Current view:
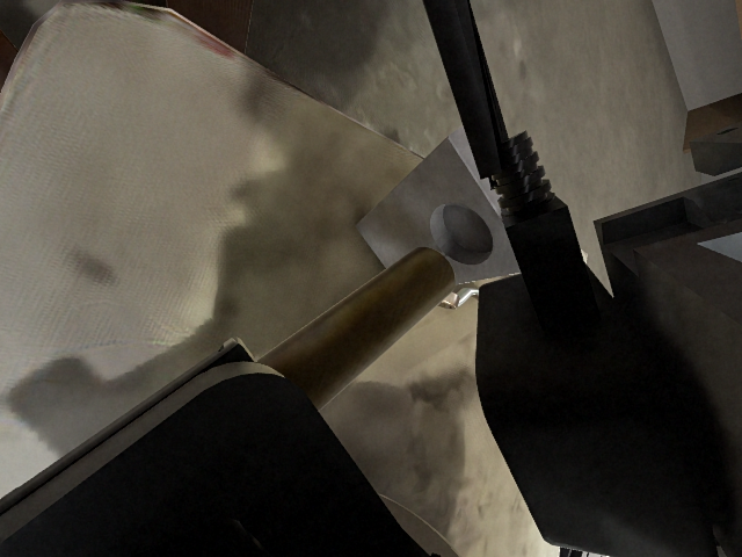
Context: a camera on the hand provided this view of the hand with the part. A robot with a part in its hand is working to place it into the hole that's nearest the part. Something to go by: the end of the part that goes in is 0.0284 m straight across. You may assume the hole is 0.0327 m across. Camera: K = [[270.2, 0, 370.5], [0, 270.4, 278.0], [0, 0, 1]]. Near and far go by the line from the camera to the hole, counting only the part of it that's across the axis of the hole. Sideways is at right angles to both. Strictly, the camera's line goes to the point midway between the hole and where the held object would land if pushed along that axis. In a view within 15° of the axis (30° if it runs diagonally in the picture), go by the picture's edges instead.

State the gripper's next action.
Tilt the part's rear end 4 degrees down in the image and 5 degrees farther from the camera, pivoting on its leading end. Shift the part 3.7 mm up in the image and 17.8 mm closer to the camera. Then slide it straight in.
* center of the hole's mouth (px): [458, 235]
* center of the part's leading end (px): [434, 269]
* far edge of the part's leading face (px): [422, 279]
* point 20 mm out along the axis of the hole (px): [432, 260]
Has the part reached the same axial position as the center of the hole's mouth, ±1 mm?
no
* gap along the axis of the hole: 10.5 mm
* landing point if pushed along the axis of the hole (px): [446, 257]
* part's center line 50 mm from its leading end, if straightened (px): [363, 336]
